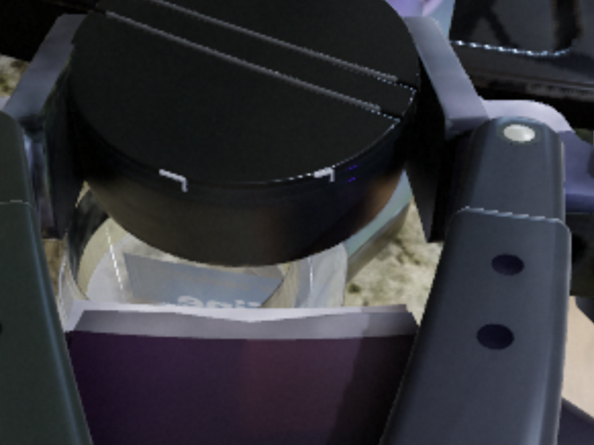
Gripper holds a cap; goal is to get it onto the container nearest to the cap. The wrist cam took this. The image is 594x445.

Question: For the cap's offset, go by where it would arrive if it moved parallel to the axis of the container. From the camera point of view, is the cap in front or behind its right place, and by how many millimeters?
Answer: In front, 5 mm
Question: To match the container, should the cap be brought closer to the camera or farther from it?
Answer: Farther
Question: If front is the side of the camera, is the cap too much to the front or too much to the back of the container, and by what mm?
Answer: Too much to the front, 5 mm.
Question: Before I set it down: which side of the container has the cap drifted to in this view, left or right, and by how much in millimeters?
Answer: Right, 13 millimeters
